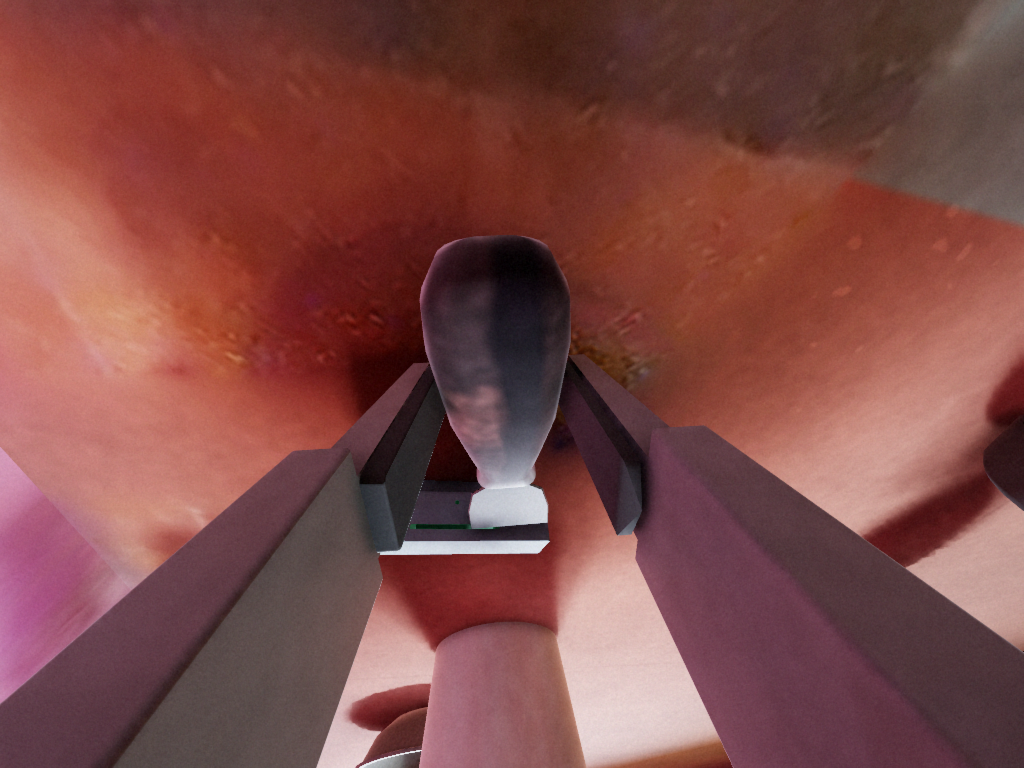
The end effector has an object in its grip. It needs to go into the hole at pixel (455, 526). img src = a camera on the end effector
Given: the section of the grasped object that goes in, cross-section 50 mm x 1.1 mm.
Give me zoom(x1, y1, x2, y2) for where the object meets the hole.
zoom(330, 270, 720, 660)
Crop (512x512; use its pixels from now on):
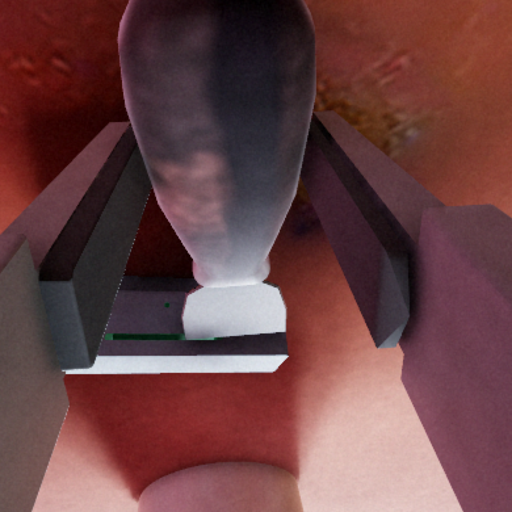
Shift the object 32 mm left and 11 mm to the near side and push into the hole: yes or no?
No. Swing the object's rear end 9 deg right and 9 deg to the far side, pivoting on its leading end. Then make that move, and push it straight in.
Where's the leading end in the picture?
x=235, y=334
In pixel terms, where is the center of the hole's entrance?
x=165, y=337
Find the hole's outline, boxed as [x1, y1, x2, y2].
[110, 333, 217, 340]
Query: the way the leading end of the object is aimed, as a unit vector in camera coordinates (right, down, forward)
[0.01, 0.59, 0.81]
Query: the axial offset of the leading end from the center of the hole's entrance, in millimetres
7
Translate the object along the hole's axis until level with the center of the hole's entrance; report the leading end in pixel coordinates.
x=233, y=339
